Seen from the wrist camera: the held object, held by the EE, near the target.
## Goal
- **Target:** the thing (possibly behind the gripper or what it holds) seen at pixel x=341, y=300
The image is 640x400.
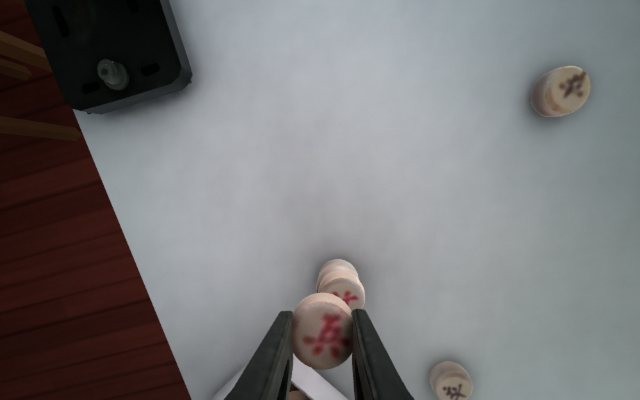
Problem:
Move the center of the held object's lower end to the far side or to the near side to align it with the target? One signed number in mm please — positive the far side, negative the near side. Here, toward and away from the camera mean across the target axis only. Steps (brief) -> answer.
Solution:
Leading end at [322, 323], target at [341, 300]
Gap along the axis ≈ 30.6 mm
Pushed straight on, it lands at [322, 285]
Its miss has a component of 15.7 px to the near side
Scale that way ≈ 1.7 px/mm
Offset = 15.7 / 1.7 = 9.2 mm
So: 9.2

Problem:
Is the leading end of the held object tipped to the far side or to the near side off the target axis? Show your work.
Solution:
Leading end at [322, 323]
10 mm back along its center line: [322, 336]
If it were straight, that would be at [322, 341]
The difference has a component of 4.2 px to the near side
At about 2.42 px/mm, that's 4.2 / 2.42 = 1.7 mm
Its rear end leans asin(1.7 / 10) = 10° that way, so its leading end points to the far side
So: Far side

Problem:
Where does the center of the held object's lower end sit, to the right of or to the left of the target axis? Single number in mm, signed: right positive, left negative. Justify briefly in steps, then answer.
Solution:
Leading end at [322, 323], target at [341, 300]
Gap along the axis ≈ 30.6 mm
Pushed straight on, it lands at [322, 285]
Its miss has a component of 17.9 px left
Scale that way ≈ 1.82 px/mm
Offset = 17.9 / 1.82 = 9.8 mm
So: -9.8
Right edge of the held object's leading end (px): [353, 321]
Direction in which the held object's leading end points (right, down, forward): [0.03, 0.03, 1.00]
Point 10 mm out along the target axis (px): [343, 311]
